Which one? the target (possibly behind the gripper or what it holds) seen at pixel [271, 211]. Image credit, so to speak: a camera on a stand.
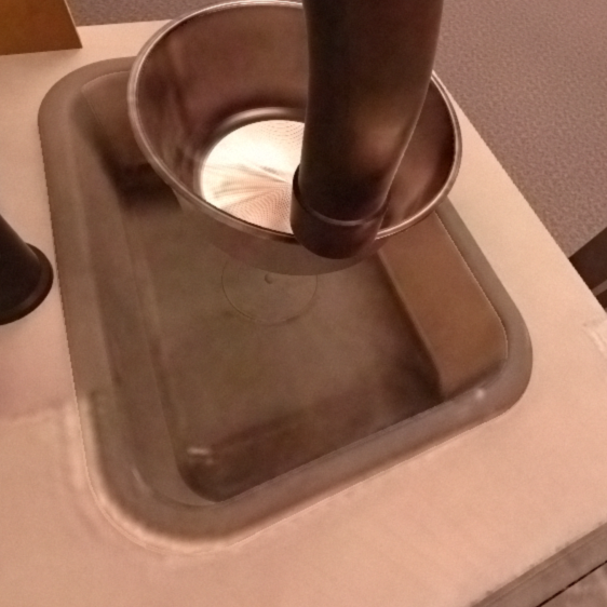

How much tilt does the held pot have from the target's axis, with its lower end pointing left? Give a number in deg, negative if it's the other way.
4
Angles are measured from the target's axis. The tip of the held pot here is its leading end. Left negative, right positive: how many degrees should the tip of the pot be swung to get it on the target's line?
4°
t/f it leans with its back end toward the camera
true
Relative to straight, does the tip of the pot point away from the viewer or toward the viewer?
away
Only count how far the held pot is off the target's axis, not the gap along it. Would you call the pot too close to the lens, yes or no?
No
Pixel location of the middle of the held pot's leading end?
(292, 184)
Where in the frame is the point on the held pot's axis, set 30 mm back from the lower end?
(302, 137)
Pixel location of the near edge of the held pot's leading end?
(288, 271)
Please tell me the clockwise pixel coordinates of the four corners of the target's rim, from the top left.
(48, 76), (337, 44), (534, 370), (140, 546)
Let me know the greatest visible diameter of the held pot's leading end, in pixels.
200 px
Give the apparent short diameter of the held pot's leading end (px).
156 px
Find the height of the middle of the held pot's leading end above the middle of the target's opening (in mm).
10.1 mm
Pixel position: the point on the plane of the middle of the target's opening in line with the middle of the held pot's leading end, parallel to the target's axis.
(291, 198)
